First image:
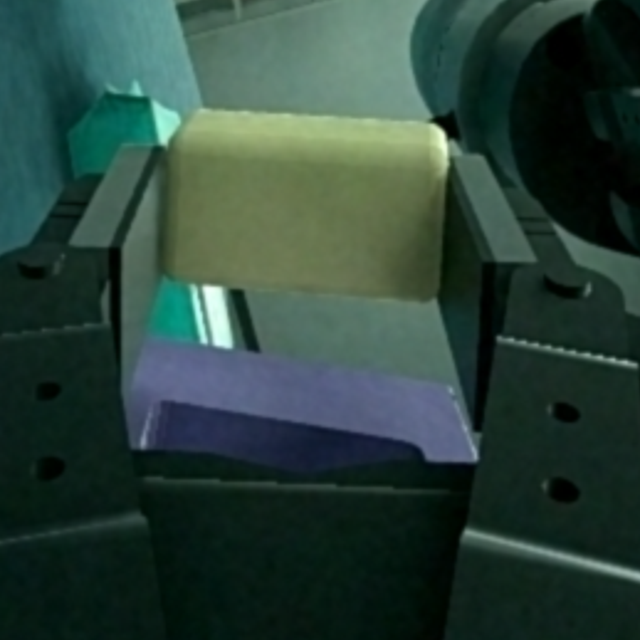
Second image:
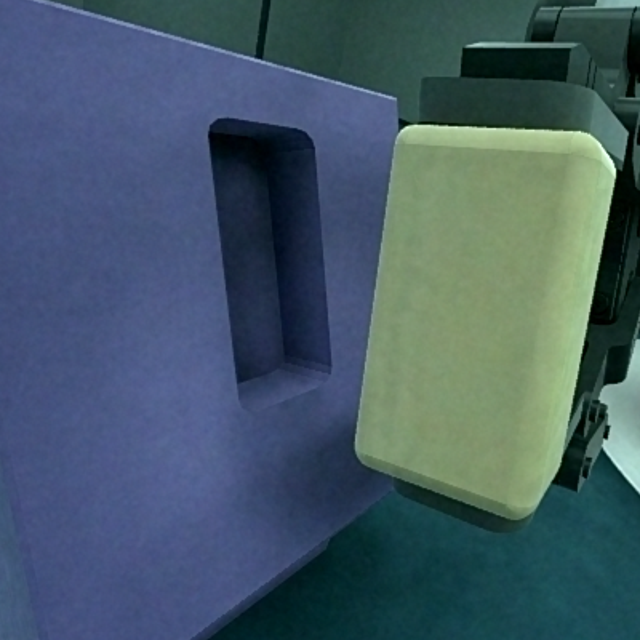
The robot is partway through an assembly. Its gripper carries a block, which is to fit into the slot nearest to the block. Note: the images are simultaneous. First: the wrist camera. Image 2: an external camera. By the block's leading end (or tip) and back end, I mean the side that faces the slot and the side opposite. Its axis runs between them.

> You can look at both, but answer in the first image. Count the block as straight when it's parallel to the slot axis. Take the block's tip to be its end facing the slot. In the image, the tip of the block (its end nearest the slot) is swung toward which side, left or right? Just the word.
right

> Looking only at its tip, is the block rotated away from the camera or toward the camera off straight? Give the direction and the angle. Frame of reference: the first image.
Away from the camera, 9°

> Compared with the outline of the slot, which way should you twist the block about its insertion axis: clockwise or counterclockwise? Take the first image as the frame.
Twist it counterclockwise.

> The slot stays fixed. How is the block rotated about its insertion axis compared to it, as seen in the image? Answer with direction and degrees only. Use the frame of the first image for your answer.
clockwise 7 degrees

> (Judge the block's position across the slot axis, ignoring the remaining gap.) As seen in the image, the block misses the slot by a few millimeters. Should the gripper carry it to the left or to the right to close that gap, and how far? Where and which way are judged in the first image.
To the right, 2.2 mm

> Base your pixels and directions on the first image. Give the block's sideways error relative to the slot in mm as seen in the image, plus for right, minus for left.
-2.2 mm

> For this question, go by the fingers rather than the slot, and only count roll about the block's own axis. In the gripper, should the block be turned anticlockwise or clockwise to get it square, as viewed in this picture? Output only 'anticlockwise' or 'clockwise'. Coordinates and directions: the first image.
anticlockwise

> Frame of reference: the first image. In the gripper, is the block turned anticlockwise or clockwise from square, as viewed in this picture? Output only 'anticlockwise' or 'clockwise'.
clockwise

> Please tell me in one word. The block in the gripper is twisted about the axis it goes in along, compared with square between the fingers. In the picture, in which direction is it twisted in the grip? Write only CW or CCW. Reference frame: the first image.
CW
